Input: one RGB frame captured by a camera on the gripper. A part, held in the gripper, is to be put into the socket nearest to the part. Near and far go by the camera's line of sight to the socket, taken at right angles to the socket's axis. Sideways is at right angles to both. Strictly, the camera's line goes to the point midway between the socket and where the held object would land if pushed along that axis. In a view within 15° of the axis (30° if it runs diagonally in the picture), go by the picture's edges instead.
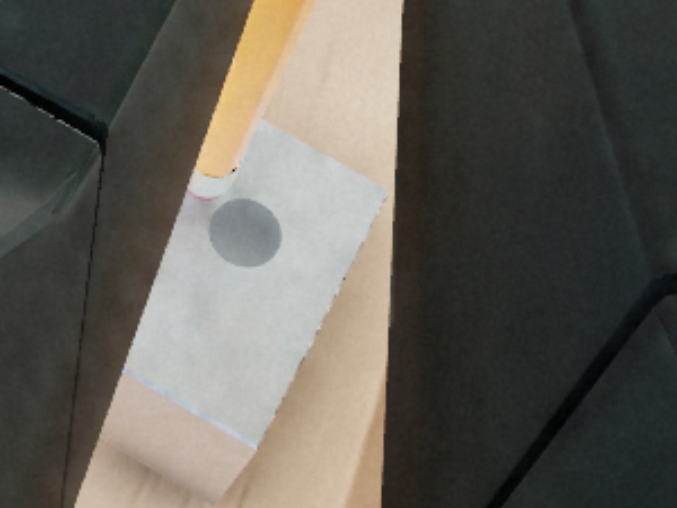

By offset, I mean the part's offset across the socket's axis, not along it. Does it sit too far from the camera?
Yes.
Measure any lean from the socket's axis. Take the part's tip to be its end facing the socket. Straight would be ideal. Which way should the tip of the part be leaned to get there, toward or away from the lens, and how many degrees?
Toward the lens, 15°
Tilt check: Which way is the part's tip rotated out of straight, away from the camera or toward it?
The tip is rotated 15° away from the camera.
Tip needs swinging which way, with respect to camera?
Toward the camera.
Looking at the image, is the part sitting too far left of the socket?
Yes
